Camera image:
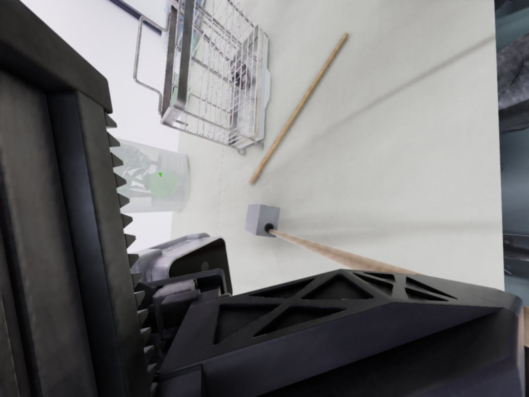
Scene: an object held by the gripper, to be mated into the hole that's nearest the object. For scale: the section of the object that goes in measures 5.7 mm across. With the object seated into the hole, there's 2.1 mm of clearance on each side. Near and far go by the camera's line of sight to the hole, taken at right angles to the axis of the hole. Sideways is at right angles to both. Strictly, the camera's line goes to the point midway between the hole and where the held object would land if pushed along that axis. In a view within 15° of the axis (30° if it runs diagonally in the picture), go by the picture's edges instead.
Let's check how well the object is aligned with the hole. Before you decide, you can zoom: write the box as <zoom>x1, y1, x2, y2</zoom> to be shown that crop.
<zoom>220, 180, 320, 280</zoom>
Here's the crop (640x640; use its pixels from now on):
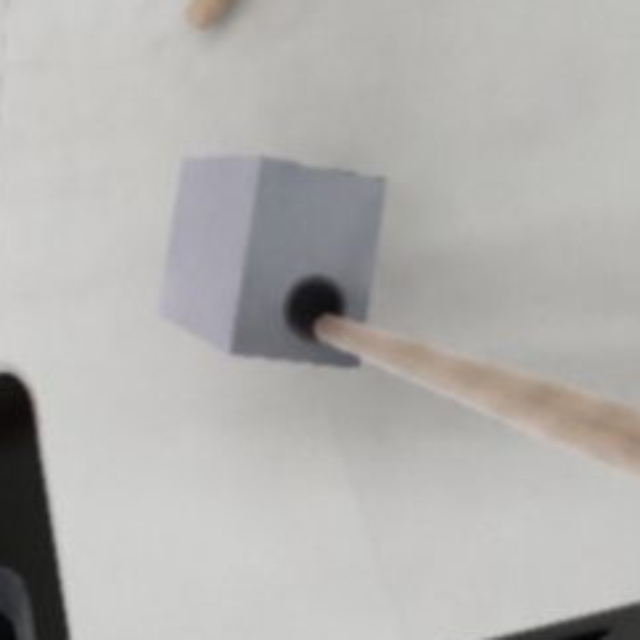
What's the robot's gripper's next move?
Shift the object 3 mm up in the image and 2 mm closer to the camera. Then slide it straight in.
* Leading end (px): (325, 327)
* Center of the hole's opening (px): (315, 308)
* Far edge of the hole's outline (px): (338, 316)
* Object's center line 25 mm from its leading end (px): (384, 348)
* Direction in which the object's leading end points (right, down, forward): [-0.34, 0.05, 0.94]
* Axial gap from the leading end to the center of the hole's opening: 3 mm
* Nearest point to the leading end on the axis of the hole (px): (322, 310)
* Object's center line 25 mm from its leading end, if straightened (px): (385, 350)
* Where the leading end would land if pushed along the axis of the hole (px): (318, 324)
